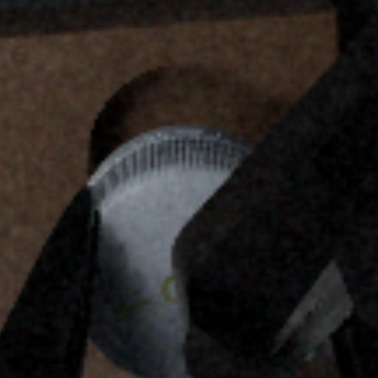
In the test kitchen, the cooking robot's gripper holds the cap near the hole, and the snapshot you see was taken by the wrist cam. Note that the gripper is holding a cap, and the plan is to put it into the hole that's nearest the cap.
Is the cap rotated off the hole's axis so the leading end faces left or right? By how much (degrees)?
Left, 1 degree

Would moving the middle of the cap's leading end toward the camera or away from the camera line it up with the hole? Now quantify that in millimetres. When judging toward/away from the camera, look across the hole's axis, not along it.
0 mm

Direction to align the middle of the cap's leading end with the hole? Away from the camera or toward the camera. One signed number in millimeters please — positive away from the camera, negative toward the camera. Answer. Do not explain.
0
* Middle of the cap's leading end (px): (186, 228)
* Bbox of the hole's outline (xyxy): [87, 63, 282, 253]
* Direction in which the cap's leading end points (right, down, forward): [-0.08, -0.18, 0.98]
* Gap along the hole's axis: 31 mm
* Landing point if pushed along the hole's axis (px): (183, 160)
